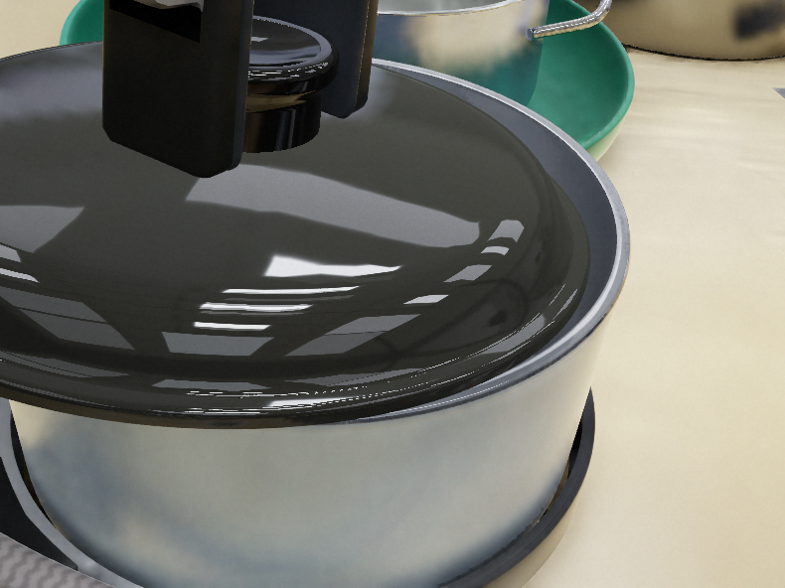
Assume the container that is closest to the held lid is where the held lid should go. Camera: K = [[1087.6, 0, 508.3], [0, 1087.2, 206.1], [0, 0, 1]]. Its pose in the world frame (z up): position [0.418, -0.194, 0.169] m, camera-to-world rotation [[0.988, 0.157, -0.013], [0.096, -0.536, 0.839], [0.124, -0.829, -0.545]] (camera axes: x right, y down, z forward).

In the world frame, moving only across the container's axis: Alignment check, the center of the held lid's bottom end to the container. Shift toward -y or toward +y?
+y

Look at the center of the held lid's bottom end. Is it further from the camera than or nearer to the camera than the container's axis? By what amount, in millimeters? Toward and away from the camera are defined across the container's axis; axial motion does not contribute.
nearer, 21.6 mm

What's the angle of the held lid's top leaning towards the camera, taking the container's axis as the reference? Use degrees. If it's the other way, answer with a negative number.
-7

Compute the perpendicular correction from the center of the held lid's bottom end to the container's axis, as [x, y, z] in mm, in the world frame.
[8.4, 24.6, 0.0]

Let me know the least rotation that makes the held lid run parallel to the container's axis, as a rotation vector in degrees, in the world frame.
[8, -2, 0]

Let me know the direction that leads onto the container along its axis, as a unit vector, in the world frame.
[0.00, 0.00, -1.00]
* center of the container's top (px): [317, 192]
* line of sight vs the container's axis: 57°
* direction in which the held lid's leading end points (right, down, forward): [-0.16, 0.89, 0.43]
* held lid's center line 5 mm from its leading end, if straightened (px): [234, 176]
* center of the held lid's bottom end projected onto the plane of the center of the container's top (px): [235, 258]
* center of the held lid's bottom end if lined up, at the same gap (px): [318, 138]
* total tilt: 8°
